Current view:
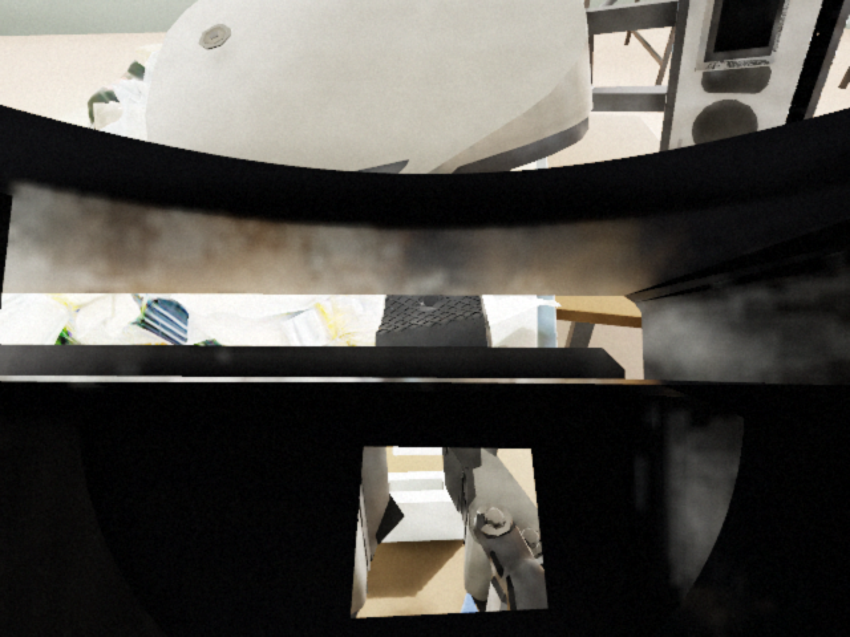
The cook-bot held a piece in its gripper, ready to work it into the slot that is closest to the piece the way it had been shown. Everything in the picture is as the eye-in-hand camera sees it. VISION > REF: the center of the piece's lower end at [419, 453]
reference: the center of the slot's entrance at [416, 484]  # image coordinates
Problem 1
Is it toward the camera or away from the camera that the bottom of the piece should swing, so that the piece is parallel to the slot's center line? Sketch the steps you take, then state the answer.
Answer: Bottom at [419, 453]
10 mm back along its center line: [418, 432]
If it were straight, that would be at [418, 438]
The difference has a component of 5.8 px away from the camera
At about 2.35 px/mm, that's 5.8 / 2.35 = 2.5 mm
Its upper end leans asin(2.5 / 10) = 14° that way, so its bottom points toward the camera
So: away
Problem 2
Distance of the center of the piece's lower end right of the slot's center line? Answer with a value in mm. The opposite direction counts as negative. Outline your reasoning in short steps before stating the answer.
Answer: Bottom at [419, 453], slot at [416, 484]
Gap along the axis ≈ 31.8 mm
Pushed straight in, it lands at [420, 495]
Its miss has a component of 3.8 px right
Scale that way ≈ 2.36 px/mm
Offset = 3.8 / 2.36 = 1.6 mm
So: 1.6
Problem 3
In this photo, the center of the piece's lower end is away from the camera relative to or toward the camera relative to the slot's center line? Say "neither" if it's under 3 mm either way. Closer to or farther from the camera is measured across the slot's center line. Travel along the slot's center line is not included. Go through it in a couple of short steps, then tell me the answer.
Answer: Bottom at [419, 453], slot at [416, 484]
Gap along the axis ≈ 31.8 mm
Pushed straight in, it lands at [420, 495]
Its miss has a component of 11.0 px toward the camera
Scale that way ≈ 2.22 px/mm
Offset = 11.0 / 2.22 = 5.0 mm
So: toward
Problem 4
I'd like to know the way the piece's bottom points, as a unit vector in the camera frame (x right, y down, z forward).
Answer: [0.01, 0.89, 0.46]
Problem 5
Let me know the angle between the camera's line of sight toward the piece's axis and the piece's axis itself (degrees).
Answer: 46
